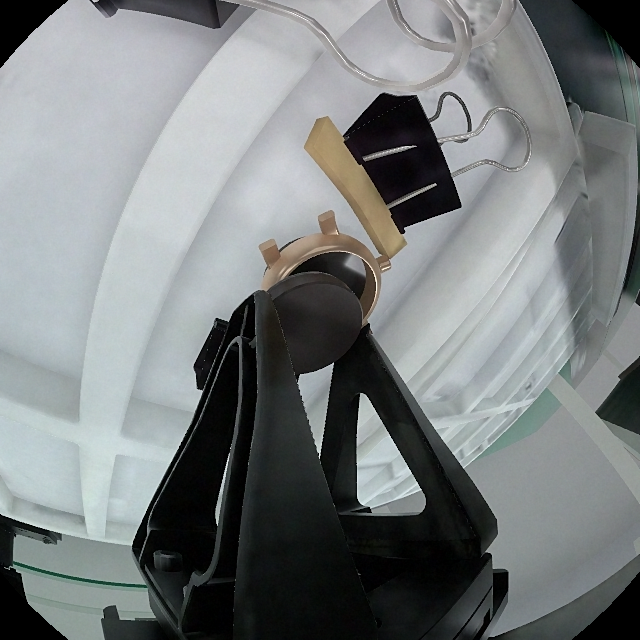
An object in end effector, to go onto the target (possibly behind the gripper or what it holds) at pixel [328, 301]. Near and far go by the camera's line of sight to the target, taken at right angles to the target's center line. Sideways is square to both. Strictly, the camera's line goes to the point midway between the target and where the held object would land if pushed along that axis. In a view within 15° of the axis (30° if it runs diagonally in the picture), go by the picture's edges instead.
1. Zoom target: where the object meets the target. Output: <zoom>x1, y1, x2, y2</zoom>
<zoom>170, 190, 500, 520</zoom>
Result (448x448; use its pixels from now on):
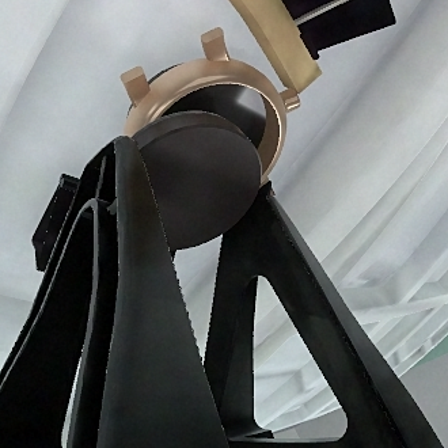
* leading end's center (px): [181, 177]
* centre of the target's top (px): [215, 151]
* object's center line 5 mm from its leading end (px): [188, 190]
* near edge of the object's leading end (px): [146, 124]
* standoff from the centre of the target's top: 2.0 mm
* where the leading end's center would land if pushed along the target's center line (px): [179, 172]
